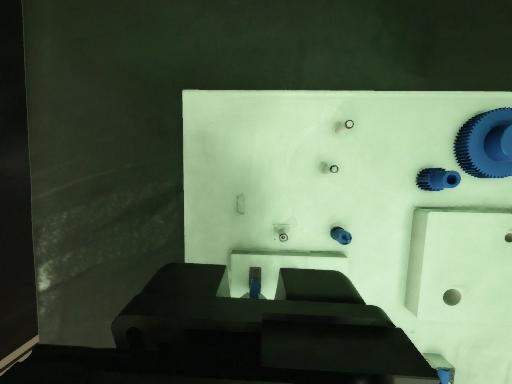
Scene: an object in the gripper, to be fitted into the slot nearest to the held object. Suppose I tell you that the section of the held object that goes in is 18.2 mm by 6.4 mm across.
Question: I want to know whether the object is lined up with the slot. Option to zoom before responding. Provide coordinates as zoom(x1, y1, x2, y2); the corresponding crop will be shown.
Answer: zoom(200, 230, 300, 330)
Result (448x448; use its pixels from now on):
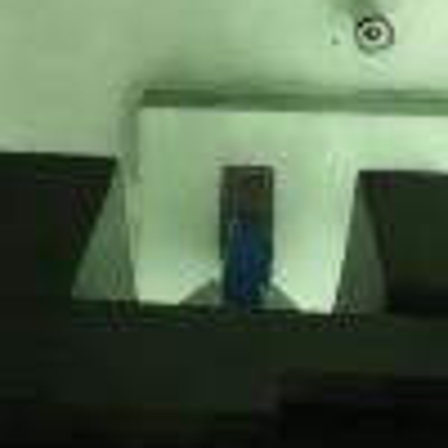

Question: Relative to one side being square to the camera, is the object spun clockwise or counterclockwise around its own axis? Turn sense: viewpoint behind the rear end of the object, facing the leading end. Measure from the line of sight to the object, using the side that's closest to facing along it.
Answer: Clockwise

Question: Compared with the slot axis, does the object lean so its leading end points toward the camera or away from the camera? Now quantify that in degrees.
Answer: Toward, 1.1 degrees

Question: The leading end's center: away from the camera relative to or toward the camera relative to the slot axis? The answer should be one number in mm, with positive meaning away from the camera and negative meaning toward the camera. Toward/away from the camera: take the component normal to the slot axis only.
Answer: 6

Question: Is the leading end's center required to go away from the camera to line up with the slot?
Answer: No

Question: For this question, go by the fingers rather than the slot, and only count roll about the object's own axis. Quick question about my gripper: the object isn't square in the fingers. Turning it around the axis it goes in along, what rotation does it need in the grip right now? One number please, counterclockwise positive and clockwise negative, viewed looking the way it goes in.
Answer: 8.2°

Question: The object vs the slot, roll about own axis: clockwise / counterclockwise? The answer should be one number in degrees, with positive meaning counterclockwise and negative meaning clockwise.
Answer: -9.2

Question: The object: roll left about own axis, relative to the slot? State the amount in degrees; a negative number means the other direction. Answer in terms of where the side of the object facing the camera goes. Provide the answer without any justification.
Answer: -9.2
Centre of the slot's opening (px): (246, 216)
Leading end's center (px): (243, 251)
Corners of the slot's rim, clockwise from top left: (231, 174), (264, 175), (262, 257), (229, 256)
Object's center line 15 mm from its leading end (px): (241, 303)
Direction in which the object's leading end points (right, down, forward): [0.02, -0.09, 1.00]
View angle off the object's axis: 36.5 degrees
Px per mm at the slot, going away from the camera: 4.3
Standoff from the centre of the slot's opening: 4 mm
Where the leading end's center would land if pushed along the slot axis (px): (244, 239)
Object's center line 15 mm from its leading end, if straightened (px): (240, 302)
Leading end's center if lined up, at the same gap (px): (246, 227)
